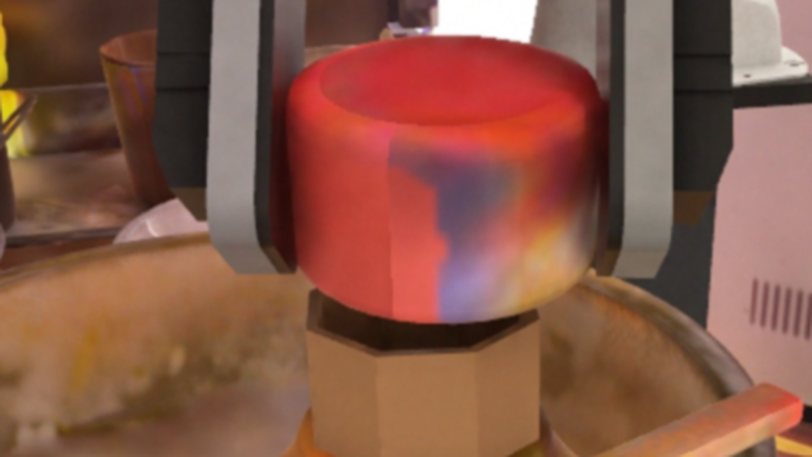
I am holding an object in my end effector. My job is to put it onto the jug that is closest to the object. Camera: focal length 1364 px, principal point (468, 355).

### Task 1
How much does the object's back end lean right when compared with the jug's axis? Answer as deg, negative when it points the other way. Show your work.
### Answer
Lower end at (446, 252)
20 mm back along its center line: (443, 94)
If it were straight, that would be at (443, 89)
The difference has a component of 0.3 px left
At about 8.86 px/mm, that's 0.3 / 8.86 = 0.0 mm
Its back end leans asin(0.0 / 20) = 0° that way
So: 0
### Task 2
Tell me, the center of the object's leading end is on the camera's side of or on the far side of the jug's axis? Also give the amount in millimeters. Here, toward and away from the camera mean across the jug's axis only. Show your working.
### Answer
Lower end at (446, 252), jug at (420, 303)
Gap along the axis ≈ 7.7 mm
Pushed straight on, it lands at (447, 311)
Its miss has a component of 8.2 px towards the camera
Scale that way ≈ 3.34 px/mm
Offset = 8.2 / 3.34 = 2.5 mm
So: camera's side, 2.5 mm
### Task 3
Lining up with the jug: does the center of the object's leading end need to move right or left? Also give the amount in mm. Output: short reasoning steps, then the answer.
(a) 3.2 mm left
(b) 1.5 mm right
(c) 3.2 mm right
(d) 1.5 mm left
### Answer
Lower end at (446, 252), jug at (420, 303)
Gap along the axis ≈ 7.7 mm
Pushed straight on, it lands at (447, 311)
Its miss has a component of 26.1 px right
Scale that way ≈ 8.11 px/mm
Offset = 26.1 / 8.11 = 3.2 mm
So: a
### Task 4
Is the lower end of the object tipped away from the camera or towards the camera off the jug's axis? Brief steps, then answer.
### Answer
If it were straight, the object would be seen about 68° from end-on
It's seen about 62° from end-on
Its back end leans 68 - 62 = 6° towards the camera, so its lower end points away from the camera
So: away
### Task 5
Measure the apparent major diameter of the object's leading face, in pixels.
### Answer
298 px
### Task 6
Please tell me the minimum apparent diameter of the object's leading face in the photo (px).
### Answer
139 px
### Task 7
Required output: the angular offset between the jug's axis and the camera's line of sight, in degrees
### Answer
66 deg
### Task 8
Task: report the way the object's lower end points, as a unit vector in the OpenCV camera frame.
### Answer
[0.01, 0.85, 0.53]
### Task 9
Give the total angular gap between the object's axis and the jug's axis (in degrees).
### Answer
6 deg
